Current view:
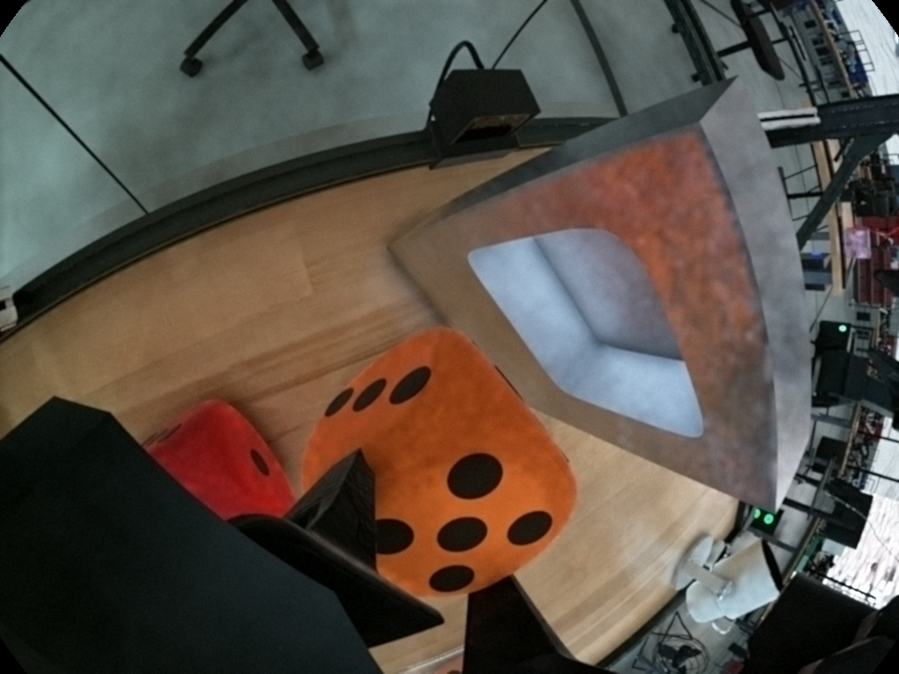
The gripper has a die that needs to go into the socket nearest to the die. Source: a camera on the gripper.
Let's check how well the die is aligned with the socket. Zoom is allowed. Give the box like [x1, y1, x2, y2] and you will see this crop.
[270, 180, 760, 670]
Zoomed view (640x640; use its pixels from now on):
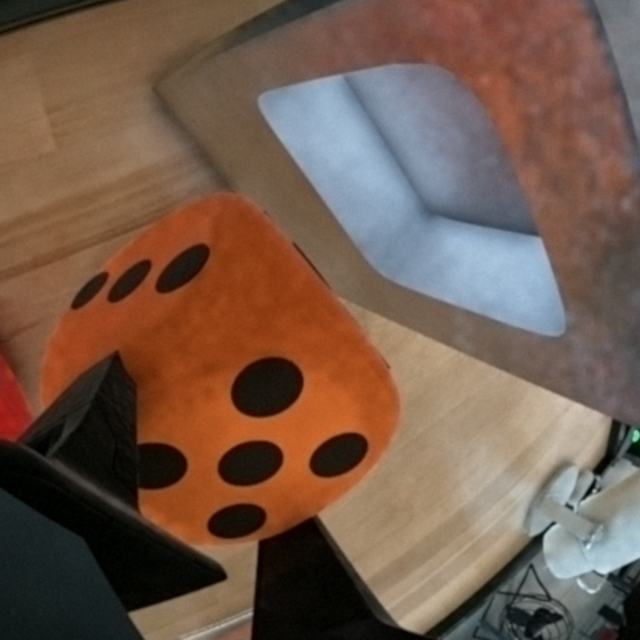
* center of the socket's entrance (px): (405, 209)
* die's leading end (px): (326, 288)
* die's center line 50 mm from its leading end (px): (197, 386)
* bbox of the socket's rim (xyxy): [246, 52, 574, 347]
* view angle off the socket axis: 64°
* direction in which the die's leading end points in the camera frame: [0.78, -0.62, -0.01]
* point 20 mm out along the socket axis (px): (358, 263)
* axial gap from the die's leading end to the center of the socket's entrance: 24.1 mm
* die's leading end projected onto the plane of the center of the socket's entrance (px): (376, 232)
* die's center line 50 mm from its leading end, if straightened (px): (209, 409)
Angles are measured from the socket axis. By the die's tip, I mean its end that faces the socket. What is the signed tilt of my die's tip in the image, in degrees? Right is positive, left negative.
9°
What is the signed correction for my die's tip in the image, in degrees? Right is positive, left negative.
-9°
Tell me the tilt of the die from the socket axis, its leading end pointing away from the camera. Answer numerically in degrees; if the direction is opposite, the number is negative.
-11
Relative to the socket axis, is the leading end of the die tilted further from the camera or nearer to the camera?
nearer
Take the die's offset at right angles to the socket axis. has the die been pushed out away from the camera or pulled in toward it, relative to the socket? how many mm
pushed out away from the camera, 26.0 mm
